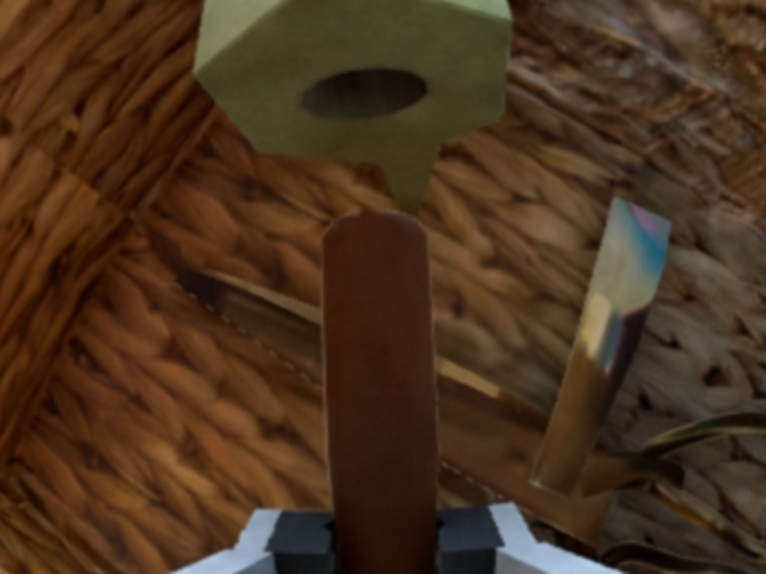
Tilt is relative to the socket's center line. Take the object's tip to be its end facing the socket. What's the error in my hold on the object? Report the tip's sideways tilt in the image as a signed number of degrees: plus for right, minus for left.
2°

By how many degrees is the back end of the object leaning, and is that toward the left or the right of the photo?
2°, toward the left.

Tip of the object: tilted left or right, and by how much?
Right by 2°

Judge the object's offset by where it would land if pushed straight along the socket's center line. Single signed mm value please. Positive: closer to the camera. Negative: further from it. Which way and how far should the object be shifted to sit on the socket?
-4.3

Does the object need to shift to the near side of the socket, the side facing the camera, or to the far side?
far

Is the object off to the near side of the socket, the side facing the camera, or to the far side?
near

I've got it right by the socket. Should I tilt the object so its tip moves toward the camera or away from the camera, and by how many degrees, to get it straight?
Tip away from the camera, 15°
